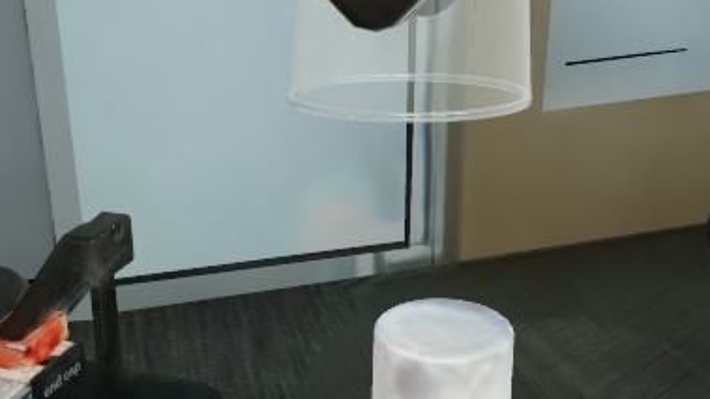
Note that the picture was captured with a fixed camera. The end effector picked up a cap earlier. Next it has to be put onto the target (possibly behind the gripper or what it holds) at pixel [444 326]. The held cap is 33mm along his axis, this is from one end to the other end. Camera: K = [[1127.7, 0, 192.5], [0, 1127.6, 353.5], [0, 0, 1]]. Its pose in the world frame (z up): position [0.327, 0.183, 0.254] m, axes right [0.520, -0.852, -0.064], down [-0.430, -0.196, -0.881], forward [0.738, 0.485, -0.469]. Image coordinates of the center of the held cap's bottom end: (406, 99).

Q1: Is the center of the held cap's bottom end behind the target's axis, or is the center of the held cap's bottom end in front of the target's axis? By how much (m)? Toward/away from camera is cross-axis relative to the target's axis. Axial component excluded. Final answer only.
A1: 0.0015 m in front
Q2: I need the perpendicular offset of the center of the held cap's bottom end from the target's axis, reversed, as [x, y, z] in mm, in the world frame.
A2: [3.3, -4.5, 0.0]
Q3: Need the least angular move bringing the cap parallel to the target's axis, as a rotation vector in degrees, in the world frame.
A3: [1, -6, 0]
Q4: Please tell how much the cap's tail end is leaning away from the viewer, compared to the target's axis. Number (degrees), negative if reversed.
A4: 6
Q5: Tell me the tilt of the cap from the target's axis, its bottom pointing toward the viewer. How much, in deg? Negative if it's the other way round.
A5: 6
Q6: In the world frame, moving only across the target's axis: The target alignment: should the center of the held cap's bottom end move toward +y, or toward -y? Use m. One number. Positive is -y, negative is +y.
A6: 0.0045
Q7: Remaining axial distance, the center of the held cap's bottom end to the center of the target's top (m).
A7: 0.0296 m
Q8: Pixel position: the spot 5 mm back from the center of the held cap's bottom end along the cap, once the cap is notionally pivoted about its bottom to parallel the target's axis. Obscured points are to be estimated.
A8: (407, 55)
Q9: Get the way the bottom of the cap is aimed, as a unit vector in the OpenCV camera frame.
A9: [0.03, 0.92, 0.38]
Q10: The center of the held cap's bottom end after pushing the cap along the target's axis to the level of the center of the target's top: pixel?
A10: (400, 330)
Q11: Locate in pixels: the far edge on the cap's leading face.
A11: (409, 80)
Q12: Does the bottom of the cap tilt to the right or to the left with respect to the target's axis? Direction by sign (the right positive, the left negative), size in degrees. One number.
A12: -1
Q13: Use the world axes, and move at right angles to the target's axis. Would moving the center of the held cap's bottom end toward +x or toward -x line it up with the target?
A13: +x
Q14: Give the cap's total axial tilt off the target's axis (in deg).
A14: 6
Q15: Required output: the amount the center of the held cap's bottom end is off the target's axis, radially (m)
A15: 0.0056
